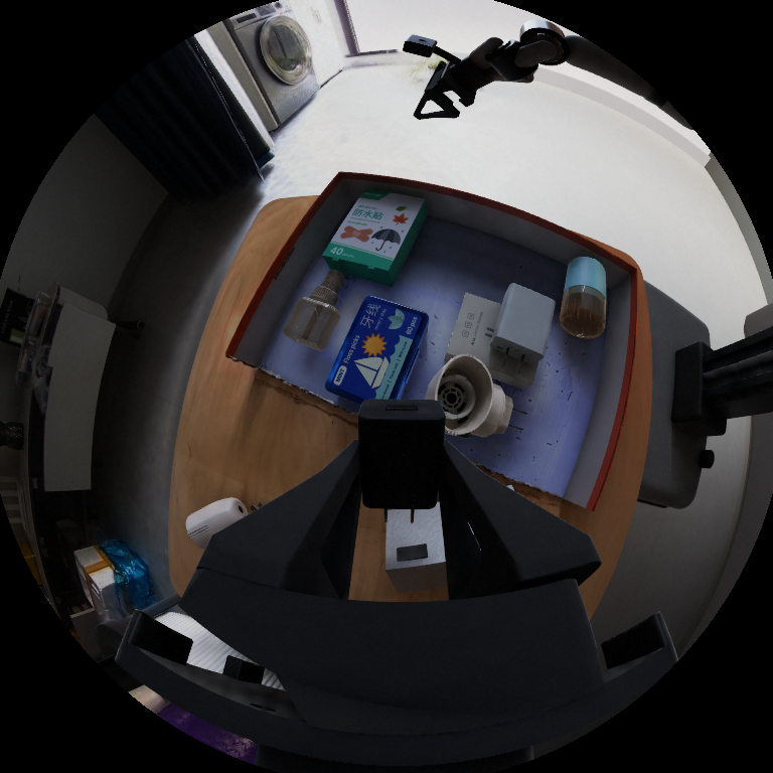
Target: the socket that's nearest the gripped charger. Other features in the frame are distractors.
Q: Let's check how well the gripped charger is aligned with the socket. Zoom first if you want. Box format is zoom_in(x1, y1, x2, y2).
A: zoom_in(290, 410, 460, 580)
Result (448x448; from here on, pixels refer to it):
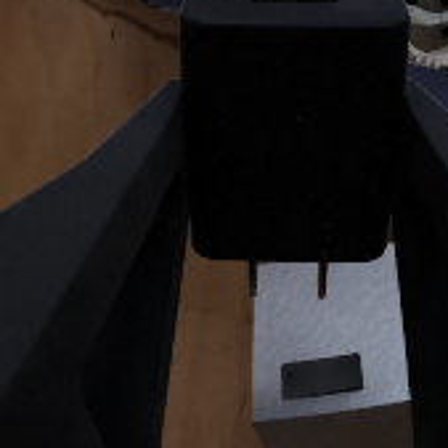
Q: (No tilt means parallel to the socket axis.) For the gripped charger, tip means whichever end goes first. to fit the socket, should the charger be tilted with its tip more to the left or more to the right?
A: right
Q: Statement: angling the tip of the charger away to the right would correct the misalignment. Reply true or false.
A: true
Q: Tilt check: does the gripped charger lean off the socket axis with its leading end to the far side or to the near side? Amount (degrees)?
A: Near side, 3°
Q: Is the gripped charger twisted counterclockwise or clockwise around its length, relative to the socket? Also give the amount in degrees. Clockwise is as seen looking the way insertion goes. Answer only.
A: Clockwise, 2°
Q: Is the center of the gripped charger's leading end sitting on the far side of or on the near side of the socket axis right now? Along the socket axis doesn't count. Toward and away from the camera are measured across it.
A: Near side
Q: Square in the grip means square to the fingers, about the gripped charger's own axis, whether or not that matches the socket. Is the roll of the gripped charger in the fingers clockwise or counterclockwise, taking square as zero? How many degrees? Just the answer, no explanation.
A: Clockwise, 1°
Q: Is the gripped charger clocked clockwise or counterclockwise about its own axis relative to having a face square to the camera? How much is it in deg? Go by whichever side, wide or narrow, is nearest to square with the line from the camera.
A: 0°
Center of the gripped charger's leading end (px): (287, 288)
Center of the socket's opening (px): (321, 376)
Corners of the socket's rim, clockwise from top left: (281, 363), (360, 352), (364, 389), (281, 401)
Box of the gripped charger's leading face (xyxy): [248, 276, 325, 300]
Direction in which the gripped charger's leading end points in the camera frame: [0.00, 0.95, 0.31]
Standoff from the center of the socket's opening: 37 mm
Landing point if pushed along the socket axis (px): (320, 383)
